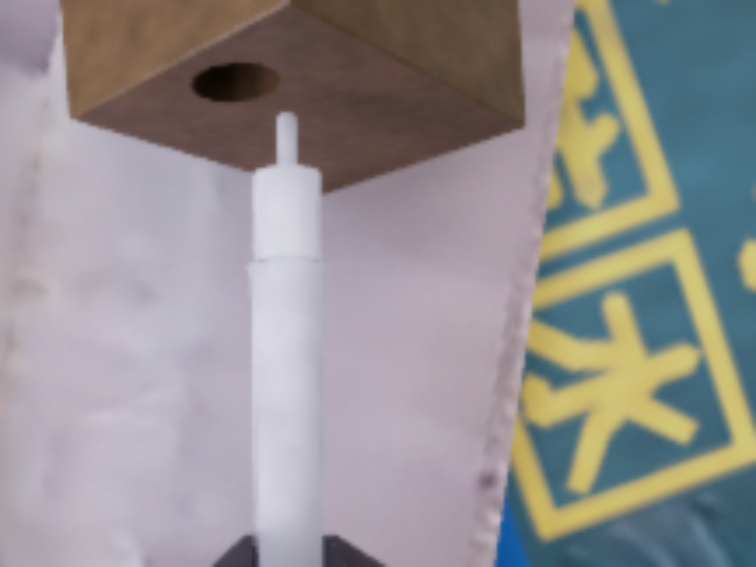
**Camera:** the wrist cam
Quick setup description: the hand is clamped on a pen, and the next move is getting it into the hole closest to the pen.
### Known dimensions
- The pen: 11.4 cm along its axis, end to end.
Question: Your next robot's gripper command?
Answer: Tilt the pen's back end 4° right and 5° to the near side, pivoting on its leading end. Shift the pen 7 mm left and 2 mm to the near side. Then push it straight in.

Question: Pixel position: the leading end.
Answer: [286, 111]

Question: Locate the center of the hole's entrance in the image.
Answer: [235, 83]

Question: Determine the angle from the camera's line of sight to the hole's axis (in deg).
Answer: 67

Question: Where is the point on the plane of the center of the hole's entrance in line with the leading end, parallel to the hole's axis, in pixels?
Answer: [284, 85]

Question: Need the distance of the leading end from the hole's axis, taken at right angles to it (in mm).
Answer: 7
